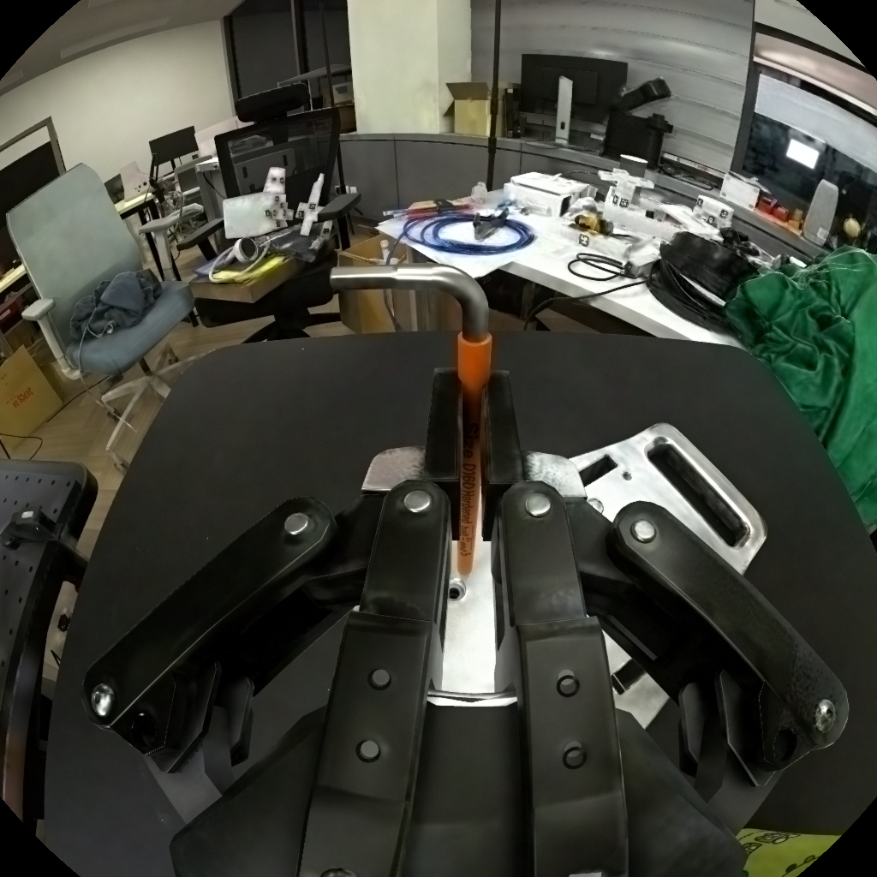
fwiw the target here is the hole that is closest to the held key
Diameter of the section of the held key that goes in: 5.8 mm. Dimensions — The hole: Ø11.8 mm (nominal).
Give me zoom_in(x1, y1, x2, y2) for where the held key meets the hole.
zoom_in(410, 530, 510, 630)
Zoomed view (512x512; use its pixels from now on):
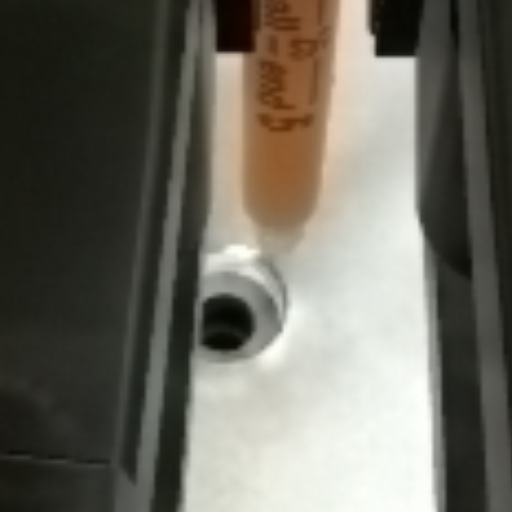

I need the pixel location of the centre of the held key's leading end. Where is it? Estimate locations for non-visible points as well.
x=277, y=237

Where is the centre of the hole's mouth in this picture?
x=225, y=303

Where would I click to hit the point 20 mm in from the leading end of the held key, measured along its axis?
x=281, y=158

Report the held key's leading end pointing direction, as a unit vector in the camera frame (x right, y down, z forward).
[0.04, 0.66, 0.75]

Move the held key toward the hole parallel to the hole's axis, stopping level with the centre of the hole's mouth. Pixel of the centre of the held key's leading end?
x=274, y=265

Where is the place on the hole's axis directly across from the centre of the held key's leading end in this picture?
x=226, y=276

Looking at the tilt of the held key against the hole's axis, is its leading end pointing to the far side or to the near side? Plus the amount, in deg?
1° to the near side

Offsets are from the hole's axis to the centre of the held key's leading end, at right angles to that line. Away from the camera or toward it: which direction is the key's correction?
Toward the camera.

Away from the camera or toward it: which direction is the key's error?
Away from the camera.
